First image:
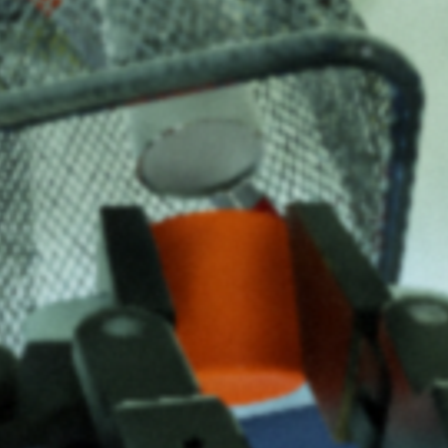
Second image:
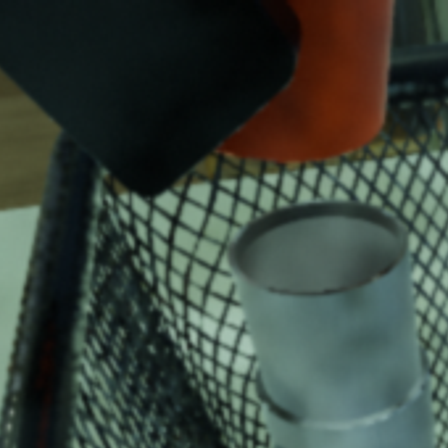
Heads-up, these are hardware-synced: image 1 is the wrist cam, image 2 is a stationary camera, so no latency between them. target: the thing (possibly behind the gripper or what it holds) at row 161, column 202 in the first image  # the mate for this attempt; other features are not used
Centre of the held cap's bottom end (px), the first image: [208, 240]
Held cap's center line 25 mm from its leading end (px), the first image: [222, 391]
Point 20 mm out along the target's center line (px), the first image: [224, 258]
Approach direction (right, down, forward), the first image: [-0.07, -0.85, 0.51]
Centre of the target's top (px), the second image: [318, 243]
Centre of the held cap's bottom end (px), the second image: [259, 93]
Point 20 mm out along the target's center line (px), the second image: [283, 59]
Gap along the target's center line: 17.9 mm
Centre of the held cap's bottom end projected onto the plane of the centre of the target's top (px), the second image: [295, 255]
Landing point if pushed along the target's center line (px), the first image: [189, 153]

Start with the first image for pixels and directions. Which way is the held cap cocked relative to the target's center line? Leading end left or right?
Right

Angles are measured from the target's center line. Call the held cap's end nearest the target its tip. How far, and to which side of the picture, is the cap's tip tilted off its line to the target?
5.8° to the right

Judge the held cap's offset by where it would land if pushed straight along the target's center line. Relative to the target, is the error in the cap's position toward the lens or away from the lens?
Toward the lens

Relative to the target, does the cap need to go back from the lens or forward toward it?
Back from the lens, 3.3 mm.

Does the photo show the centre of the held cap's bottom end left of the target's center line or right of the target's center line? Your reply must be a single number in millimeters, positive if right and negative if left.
-2.0

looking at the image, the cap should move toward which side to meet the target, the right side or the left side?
the right side

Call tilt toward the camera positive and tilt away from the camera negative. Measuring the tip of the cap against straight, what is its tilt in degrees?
+11.4°
